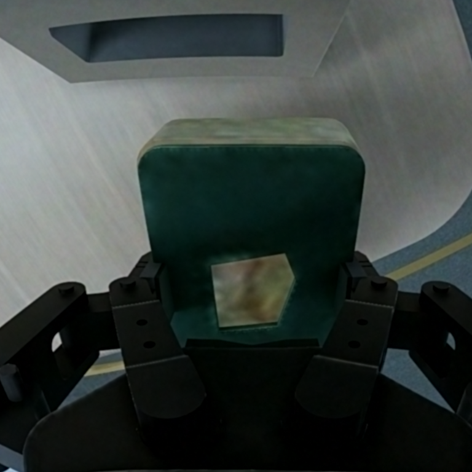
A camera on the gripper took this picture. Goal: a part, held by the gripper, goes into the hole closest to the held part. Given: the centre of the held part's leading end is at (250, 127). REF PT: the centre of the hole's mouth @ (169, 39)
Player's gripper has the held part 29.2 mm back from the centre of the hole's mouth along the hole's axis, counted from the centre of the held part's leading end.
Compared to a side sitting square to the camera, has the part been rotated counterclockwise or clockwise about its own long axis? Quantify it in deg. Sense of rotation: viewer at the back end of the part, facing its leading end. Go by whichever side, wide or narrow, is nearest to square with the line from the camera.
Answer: 1° counterclockwise
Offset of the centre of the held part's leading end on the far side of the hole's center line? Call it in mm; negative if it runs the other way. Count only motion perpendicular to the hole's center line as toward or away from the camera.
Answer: 1.1
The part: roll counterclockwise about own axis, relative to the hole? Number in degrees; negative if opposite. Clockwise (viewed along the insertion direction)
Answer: 1
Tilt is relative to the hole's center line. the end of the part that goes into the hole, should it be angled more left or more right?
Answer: right
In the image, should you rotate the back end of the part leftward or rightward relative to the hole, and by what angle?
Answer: Leftward, 4°
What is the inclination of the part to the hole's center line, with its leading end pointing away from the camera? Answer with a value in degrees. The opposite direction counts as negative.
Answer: -27
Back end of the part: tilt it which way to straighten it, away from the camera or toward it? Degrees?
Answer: Toward the camera, 27°
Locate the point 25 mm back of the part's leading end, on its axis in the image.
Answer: (251, 197)
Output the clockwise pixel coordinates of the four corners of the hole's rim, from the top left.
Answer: (42, 28), (292, 14), (282, 57), (84, 63)
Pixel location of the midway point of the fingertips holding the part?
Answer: (253, 264)
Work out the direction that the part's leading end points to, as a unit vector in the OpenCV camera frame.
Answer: [0.00, -0.91, -0.43]
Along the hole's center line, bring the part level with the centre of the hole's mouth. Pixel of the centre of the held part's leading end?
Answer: (250, 42)
